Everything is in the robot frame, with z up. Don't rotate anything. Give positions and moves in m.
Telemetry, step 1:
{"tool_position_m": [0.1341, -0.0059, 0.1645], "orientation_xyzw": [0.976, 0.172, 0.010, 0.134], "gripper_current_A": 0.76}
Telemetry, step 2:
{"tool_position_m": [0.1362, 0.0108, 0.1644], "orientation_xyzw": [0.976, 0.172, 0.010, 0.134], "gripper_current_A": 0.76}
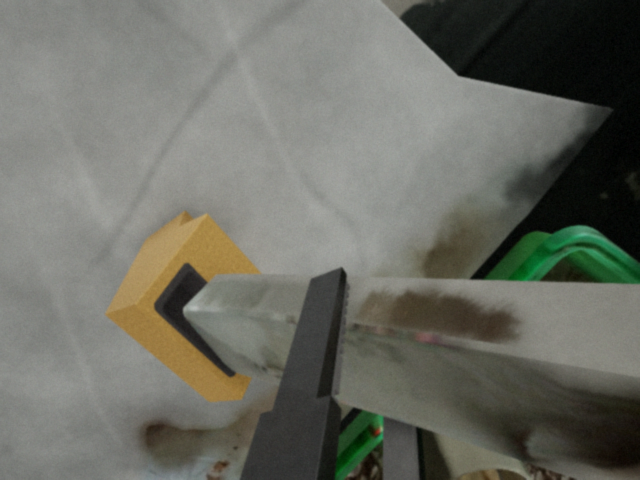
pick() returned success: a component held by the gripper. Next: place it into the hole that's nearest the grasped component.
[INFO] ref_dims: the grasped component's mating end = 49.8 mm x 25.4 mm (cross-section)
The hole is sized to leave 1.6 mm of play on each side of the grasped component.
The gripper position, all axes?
[0.1362, 0.0108, 0.1644]
